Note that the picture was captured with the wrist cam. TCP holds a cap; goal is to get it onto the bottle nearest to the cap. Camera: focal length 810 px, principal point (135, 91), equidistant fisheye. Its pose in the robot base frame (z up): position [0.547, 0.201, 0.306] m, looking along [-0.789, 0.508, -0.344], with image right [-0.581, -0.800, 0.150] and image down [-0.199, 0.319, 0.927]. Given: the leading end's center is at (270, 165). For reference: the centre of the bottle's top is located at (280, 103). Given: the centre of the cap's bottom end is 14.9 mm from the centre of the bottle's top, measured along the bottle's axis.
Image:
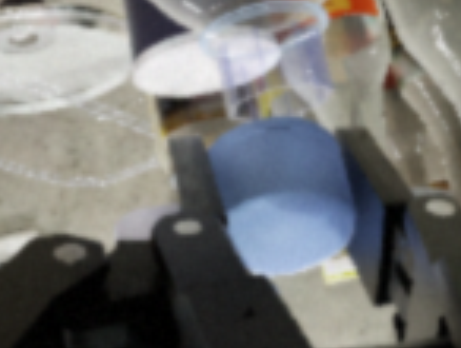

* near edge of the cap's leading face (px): (259, 117)
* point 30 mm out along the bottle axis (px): (308, 234)
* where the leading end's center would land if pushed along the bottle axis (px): (256, 99)
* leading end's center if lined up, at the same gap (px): (294, 167)
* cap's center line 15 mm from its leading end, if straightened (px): (284, 235)

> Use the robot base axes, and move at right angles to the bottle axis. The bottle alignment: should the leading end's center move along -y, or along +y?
-y

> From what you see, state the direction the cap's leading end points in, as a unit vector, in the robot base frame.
[-0.41, 0.18, -0.90]

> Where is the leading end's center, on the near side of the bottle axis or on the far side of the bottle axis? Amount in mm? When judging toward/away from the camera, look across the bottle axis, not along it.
Hard to tell from this view: probably between 10.0 mm to the near side and 0.0 mm. A closer look or another angle would help.

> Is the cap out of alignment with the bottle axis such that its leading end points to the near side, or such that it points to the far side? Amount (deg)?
far side, 26°

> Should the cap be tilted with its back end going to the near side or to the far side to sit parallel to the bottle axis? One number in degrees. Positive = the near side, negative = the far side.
-26

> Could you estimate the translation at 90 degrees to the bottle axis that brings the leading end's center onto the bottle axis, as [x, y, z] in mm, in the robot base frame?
[-8.0, -1.8, 0.0]

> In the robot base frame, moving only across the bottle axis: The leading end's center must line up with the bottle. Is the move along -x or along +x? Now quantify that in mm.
-x, 8.0 mm
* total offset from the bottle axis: 8.2 mm
